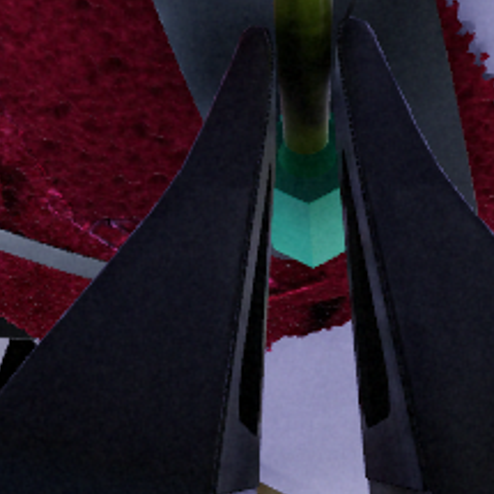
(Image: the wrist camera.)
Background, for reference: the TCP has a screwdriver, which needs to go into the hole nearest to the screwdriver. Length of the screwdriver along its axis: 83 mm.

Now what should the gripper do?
Tilt the screwdriver's back end 6.1° toward the viewer, pivoting on its leading end. Shift the screwdriver 2 mm toward the viewer. Then push it straight in.
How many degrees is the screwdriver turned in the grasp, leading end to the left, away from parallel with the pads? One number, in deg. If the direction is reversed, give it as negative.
-0.7
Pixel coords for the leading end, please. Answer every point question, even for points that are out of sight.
[305, 138]
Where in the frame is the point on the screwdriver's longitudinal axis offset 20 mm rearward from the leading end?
[304, 72]
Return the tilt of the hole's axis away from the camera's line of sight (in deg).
25.7
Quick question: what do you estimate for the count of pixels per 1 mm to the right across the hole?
5.5
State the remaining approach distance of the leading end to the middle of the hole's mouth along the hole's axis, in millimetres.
2 mm
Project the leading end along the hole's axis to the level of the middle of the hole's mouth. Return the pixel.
[306, 143]
